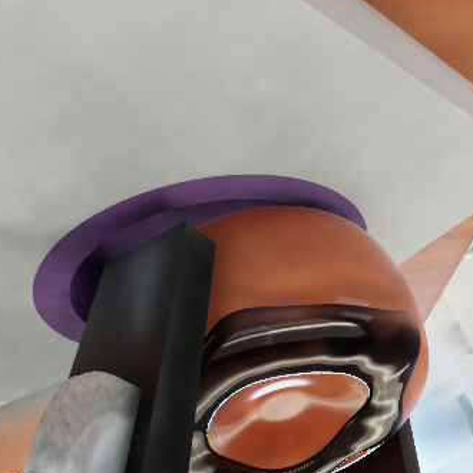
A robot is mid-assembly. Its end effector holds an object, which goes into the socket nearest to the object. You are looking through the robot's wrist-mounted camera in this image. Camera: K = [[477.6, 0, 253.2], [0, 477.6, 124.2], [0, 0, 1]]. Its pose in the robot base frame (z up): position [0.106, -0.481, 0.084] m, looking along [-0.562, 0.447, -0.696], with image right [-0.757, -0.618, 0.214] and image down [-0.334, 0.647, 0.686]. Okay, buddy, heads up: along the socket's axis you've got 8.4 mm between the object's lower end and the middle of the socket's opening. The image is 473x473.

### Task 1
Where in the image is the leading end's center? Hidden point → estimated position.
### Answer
(260, 305)

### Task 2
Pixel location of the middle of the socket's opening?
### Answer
(211, 282)

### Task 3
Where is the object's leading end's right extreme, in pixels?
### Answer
(384, 276)

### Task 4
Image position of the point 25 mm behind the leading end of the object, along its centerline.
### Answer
(286, 420)

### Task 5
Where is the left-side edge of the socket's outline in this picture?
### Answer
(76, 314)

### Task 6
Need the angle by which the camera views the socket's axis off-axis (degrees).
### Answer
62 degrees

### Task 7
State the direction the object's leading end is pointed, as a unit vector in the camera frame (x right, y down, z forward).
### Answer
[-0.17, -0.49, 0.86]

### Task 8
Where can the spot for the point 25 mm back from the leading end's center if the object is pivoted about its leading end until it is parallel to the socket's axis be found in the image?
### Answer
(290, 433)

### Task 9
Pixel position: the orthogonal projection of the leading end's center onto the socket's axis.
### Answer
(217, 317)

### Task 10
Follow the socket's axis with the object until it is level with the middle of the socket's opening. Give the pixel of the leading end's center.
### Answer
(251, 271)

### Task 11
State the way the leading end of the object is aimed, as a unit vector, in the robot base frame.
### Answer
[-0.19, 0.18, -0.97]

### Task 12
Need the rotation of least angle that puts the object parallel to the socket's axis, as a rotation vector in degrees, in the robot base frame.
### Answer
[-10, -11, 0]

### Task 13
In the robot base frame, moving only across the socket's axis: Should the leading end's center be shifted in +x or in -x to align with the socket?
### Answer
+x

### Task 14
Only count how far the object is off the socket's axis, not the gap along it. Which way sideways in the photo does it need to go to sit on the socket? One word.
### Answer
left

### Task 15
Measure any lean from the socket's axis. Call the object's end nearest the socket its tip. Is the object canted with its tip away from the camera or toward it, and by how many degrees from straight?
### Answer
Tip away from the camera, 15°
